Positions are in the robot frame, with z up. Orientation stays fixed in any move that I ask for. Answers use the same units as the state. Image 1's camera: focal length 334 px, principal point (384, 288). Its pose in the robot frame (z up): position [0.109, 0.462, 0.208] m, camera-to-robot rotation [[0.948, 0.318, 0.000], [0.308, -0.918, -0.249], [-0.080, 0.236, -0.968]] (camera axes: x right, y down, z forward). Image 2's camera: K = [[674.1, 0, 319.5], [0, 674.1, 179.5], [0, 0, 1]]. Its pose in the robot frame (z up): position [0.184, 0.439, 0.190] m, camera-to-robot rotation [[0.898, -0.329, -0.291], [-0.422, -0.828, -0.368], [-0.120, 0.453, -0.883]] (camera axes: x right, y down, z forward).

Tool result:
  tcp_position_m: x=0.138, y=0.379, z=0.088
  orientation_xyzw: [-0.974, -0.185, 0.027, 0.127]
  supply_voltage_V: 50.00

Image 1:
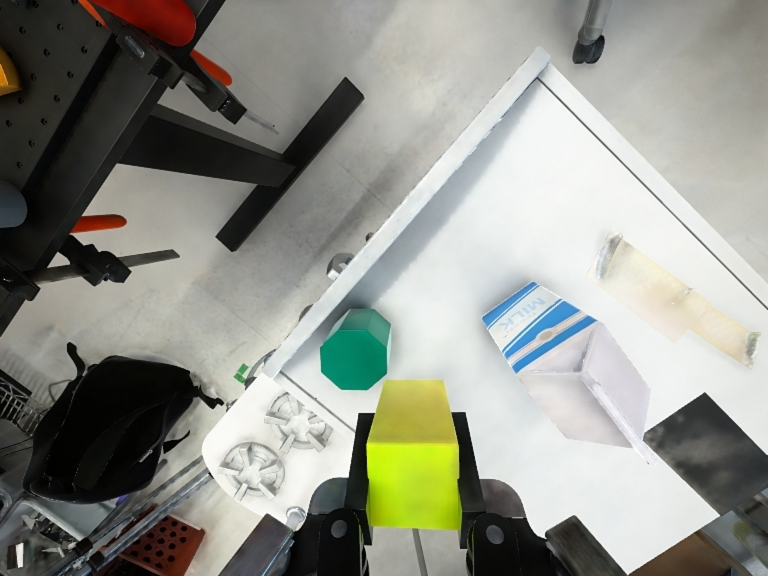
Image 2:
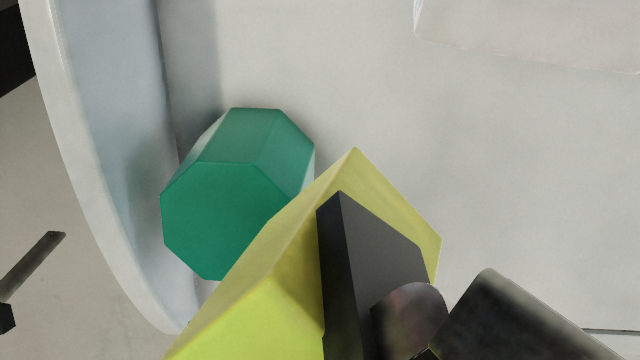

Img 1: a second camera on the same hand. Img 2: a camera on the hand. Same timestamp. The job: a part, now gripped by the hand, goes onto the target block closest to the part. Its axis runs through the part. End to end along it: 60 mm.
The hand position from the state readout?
x=0.138, y=0.379, z=0.088
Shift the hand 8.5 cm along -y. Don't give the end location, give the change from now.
x=0.000, y=-0.085, z=0.000
